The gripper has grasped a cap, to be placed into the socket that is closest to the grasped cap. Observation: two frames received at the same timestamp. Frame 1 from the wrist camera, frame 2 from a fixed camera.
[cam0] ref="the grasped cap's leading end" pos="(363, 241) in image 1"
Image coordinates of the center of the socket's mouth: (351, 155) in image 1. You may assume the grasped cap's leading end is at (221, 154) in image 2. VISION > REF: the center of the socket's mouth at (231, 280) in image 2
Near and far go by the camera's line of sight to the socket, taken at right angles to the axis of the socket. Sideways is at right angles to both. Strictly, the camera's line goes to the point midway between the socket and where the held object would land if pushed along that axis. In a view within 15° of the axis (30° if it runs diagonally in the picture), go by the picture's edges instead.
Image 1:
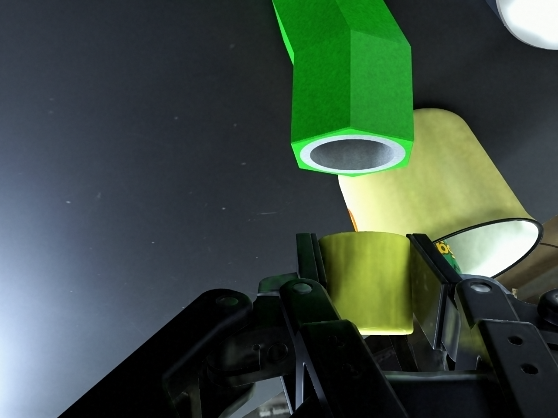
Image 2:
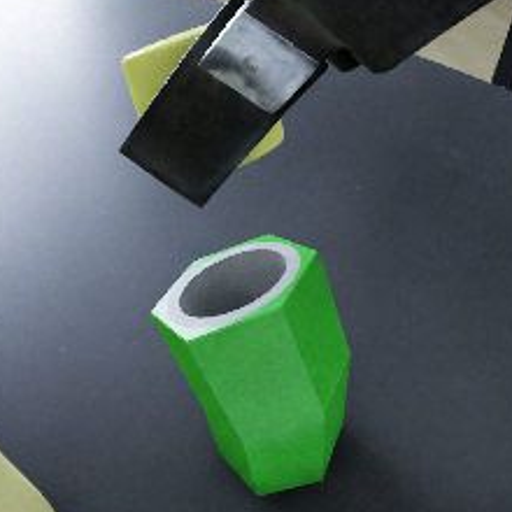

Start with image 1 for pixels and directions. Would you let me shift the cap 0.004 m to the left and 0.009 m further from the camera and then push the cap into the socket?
Yes. It's already straight, so go ahead.
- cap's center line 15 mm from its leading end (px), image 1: (364, 286)
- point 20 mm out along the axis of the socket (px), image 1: (351, 207)
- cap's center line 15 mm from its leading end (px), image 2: (203, 94)
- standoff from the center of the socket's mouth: 0.034 m
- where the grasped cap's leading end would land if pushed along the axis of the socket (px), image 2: (263, 276)
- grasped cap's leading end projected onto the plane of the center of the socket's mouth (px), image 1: (362, 146)
